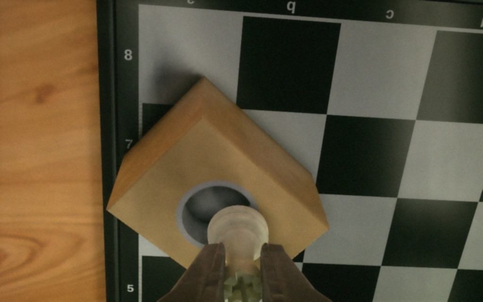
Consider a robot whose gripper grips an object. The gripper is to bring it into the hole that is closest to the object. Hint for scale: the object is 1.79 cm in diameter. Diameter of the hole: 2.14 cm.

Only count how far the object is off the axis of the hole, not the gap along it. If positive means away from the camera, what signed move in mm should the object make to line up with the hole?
-3 mm
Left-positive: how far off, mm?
-6 mm
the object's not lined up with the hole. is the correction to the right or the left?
to the left
